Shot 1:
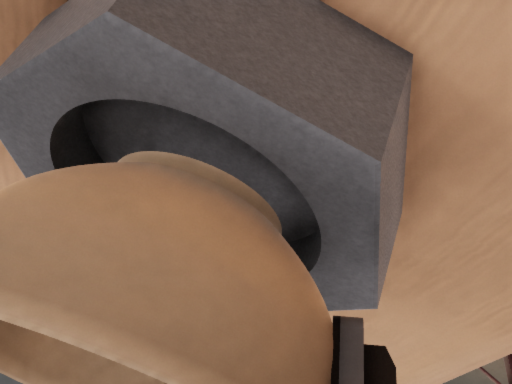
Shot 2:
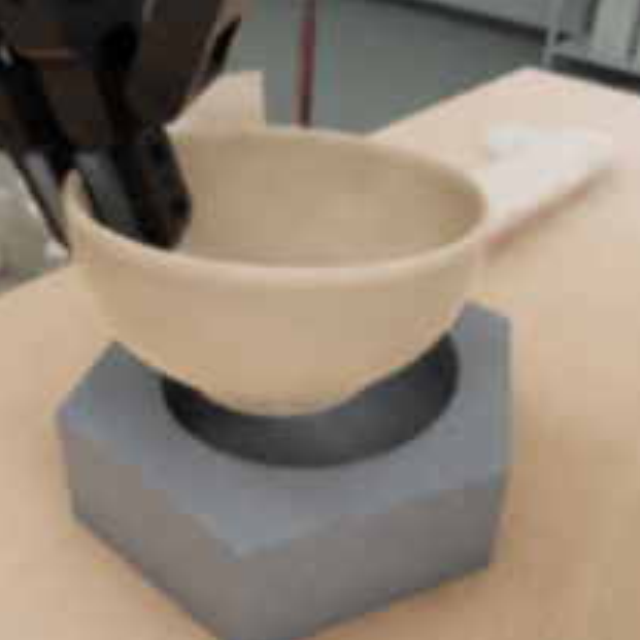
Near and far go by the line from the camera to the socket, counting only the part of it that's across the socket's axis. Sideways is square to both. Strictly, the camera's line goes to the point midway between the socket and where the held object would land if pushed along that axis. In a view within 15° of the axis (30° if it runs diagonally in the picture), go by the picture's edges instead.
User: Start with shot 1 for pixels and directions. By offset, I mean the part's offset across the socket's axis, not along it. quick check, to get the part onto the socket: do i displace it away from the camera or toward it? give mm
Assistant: away from the camera, 9.1 mm

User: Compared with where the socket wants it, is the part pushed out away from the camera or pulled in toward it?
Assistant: Pulled in

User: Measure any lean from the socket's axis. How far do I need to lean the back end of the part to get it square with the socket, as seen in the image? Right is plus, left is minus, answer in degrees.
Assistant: -3°

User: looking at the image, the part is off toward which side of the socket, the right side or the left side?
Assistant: the right side

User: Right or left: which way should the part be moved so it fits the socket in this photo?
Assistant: left

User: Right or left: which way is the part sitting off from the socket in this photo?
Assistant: right

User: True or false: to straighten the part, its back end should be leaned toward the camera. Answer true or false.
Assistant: true
